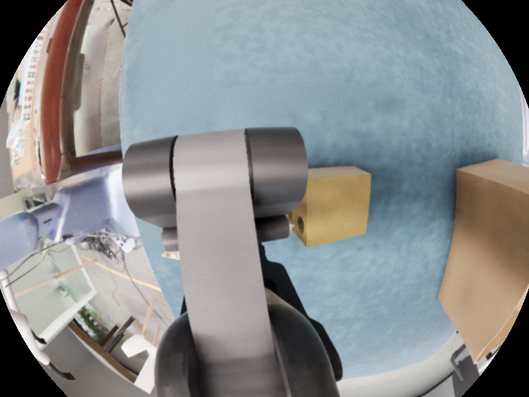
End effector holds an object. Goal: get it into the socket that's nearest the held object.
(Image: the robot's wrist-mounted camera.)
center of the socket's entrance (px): (300, 224)
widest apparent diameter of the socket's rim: 17 px
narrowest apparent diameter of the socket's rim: 6 px
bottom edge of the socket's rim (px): (302, 233)
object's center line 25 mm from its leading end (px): (264, 232)
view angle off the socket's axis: 70°
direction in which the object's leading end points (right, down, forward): [0.91, -0.17, 0.39]
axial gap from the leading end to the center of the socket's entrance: 7 mm
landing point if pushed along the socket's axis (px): (301, 223)
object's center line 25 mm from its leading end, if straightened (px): (261, 229)
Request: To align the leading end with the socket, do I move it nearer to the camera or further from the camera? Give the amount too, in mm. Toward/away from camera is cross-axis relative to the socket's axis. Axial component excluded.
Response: Can't tell exactly from this view: somewhere between 4 mm nearer and 6 mm further. A closer look or another angle would help.
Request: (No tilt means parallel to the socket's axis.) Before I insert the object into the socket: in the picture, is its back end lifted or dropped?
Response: Dropped
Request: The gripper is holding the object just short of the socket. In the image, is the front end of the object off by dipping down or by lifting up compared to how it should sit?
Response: up
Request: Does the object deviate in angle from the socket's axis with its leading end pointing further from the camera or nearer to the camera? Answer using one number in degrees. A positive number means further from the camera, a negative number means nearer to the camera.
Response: 12
